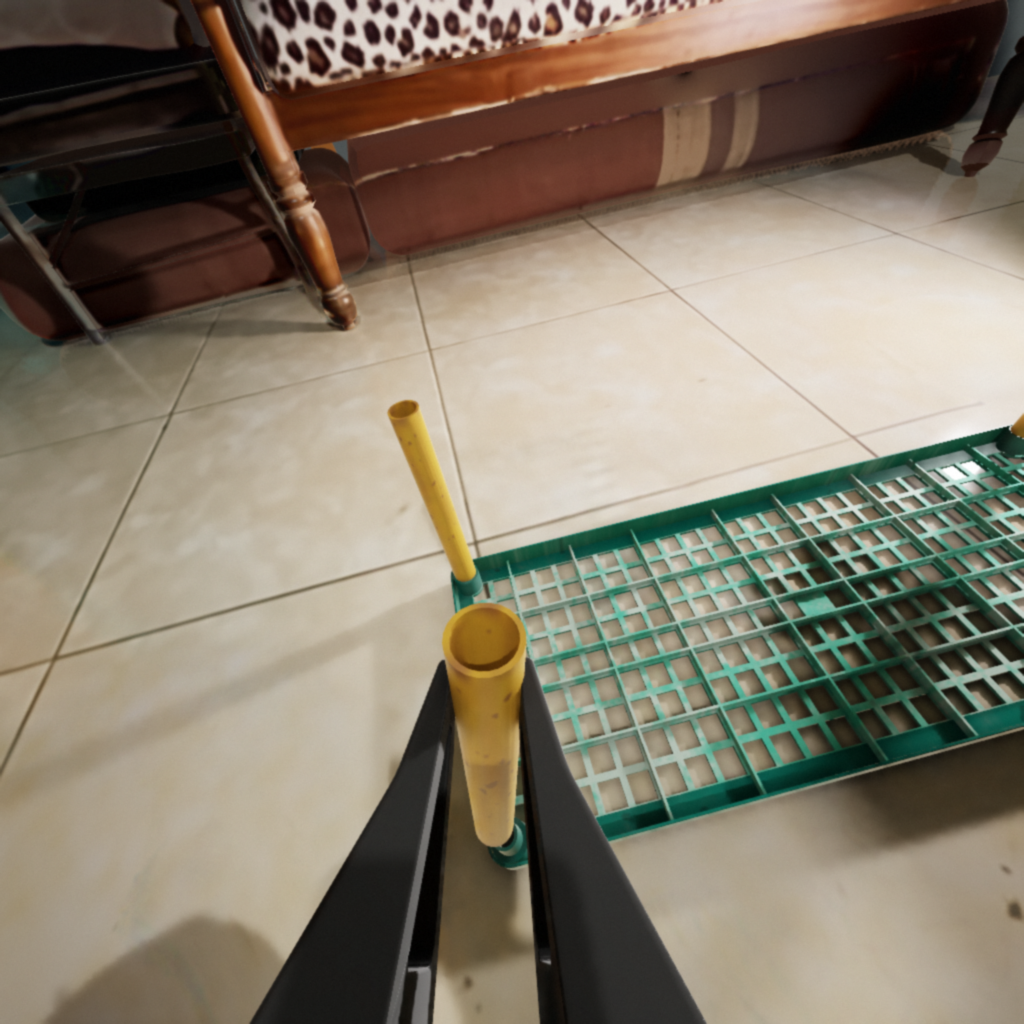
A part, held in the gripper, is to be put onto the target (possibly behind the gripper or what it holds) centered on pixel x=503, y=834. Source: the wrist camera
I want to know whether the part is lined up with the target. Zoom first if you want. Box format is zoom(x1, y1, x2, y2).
zoom(450, 760, 550, 860)
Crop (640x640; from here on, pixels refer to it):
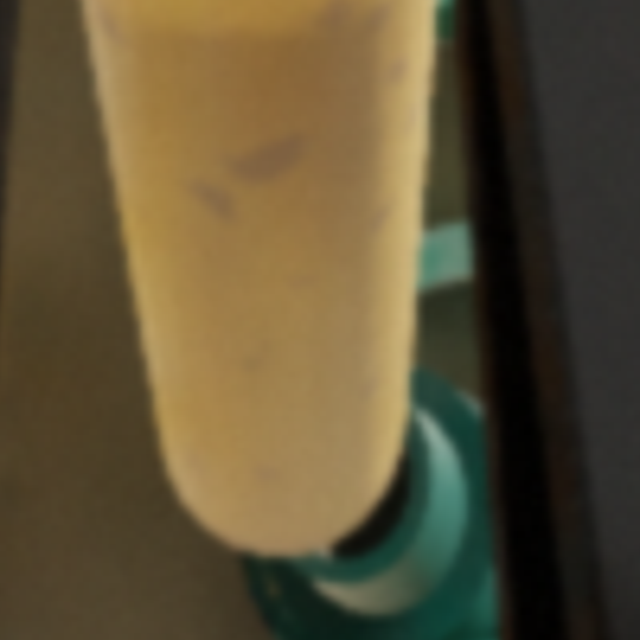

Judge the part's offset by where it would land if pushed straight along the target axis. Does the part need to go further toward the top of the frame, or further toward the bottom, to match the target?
Further toward the bottom

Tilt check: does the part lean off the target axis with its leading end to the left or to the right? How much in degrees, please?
Left, 9°

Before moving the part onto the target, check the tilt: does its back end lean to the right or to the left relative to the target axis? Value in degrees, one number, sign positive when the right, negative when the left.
+9

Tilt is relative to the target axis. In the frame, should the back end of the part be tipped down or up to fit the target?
down

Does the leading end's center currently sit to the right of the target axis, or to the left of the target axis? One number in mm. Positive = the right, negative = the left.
+0.6

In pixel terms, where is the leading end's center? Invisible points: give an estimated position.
(283, 405)

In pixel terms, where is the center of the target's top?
(344, 476)

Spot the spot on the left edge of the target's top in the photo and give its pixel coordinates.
(256, 477)

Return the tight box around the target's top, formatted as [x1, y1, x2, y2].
[258, 370, 431, 584]

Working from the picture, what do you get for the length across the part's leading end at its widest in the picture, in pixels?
296 px

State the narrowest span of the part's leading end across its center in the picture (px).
247 px

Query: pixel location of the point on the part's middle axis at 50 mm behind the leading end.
(273, 224)

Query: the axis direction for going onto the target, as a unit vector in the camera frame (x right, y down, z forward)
[0.14, 0.66, 0.74]

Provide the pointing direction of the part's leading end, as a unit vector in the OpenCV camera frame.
[-0.01, 0.72, 0.69]

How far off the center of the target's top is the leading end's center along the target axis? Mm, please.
Hard to tell when looking along the axis: probably 10 to 42 mm. A look from the side would help.

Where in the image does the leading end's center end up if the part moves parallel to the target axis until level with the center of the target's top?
(351, 466)

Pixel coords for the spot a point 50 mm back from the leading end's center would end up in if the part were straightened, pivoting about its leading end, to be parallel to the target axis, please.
(158, 295)

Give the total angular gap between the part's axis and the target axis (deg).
10°
